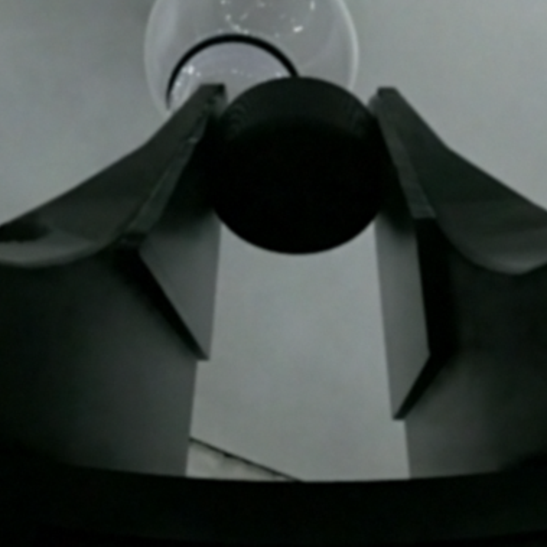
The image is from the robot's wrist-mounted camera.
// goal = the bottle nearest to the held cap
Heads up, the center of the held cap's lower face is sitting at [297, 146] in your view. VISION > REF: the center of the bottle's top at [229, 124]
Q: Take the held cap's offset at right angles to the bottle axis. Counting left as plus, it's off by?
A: -13.4 mm
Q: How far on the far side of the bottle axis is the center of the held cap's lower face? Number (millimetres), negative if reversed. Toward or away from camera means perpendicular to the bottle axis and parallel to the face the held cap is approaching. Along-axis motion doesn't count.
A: -3.8
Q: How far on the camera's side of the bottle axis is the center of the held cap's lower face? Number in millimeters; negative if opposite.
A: 3.8
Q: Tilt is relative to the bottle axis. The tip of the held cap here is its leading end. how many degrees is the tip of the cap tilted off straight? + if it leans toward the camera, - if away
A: +14°
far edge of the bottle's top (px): [222, 179]
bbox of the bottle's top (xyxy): [169, 65, 290, 180]
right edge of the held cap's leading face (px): [378, 156]
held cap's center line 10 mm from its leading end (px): [296, 180]
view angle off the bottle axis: 20°
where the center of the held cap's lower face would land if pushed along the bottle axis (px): [297, 116]
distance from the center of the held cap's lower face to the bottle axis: 13.9 mm
